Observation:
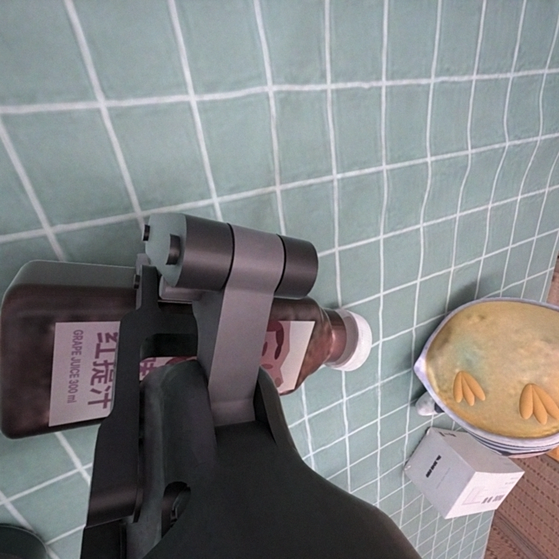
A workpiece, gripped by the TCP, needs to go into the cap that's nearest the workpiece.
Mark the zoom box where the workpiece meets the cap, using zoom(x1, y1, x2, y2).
zoom(210, 230, 370, 390)
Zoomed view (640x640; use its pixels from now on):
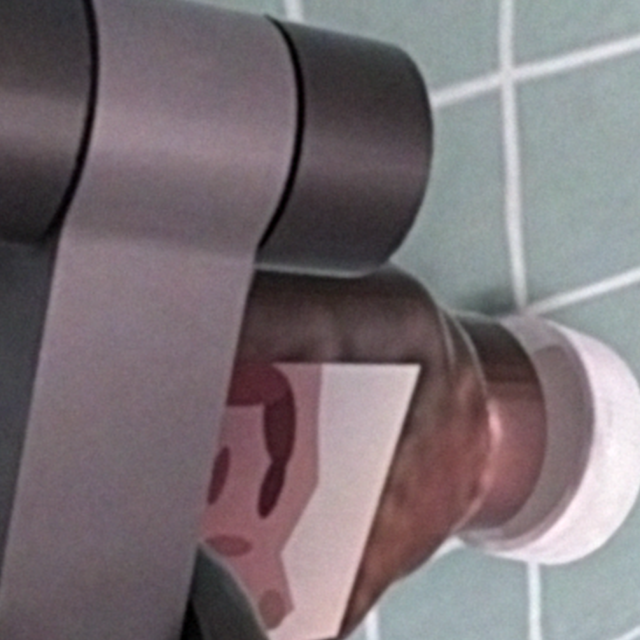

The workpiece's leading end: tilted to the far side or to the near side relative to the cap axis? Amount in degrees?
3° to the far side

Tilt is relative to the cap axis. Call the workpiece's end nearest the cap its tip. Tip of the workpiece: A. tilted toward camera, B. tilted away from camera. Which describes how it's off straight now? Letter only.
B
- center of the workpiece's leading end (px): (468, 421)
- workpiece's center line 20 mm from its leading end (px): (374, 424)
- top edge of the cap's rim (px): (529, 327)
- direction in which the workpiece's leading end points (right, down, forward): [0.83, 0.08, 0.56]
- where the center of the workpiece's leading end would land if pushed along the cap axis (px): (503, 431)
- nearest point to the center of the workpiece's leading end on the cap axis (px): (467, 421)
